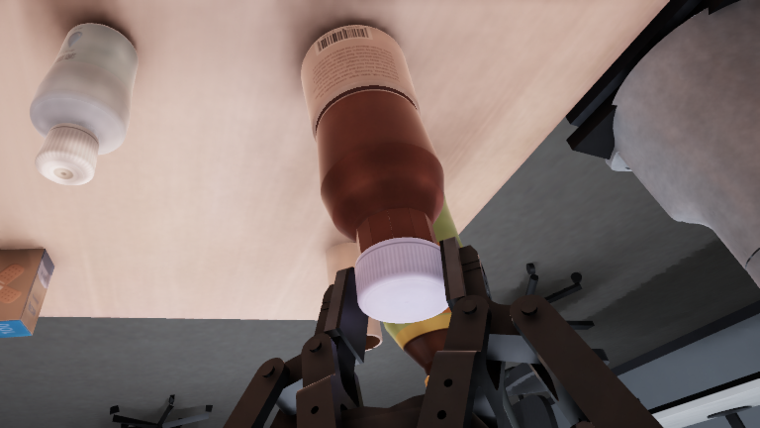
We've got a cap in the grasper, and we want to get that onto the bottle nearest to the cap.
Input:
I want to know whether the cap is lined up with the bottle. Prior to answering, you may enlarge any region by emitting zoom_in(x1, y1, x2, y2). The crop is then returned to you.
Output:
zoom_in(320, 200, 450, 330)
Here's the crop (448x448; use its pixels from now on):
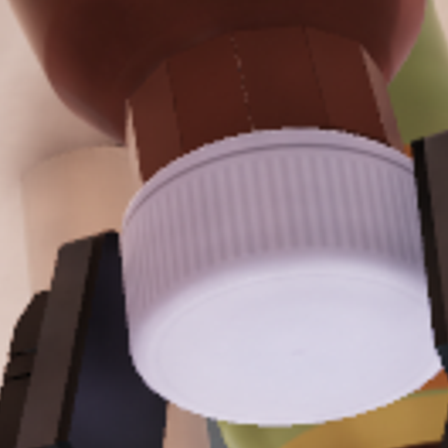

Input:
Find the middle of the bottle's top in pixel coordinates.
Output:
(275, 205)

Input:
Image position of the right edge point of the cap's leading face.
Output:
(441, 199)

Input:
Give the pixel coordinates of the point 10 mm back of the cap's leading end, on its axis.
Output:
(288, 289)

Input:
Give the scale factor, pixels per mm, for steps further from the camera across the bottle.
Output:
3.9

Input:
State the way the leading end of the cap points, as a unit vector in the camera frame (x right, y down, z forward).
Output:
[-0.06, -0.75, 0.65]

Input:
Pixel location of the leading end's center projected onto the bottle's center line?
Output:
(279, 221)

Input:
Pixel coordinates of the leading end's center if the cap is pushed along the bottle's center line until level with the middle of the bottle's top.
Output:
(277, 205)

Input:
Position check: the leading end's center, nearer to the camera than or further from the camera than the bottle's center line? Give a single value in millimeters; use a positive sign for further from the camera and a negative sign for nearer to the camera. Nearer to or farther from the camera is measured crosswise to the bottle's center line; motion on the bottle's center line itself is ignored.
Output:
0.2

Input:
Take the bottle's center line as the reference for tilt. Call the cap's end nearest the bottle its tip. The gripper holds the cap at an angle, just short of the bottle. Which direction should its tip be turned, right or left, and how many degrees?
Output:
Left, 6 degrees

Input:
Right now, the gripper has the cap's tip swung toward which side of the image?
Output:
Right

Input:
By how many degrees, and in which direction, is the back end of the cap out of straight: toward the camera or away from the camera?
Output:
5°, toward the camera

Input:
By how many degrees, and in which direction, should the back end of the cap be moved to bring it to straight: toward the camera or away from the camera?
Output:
5°, away from the camera
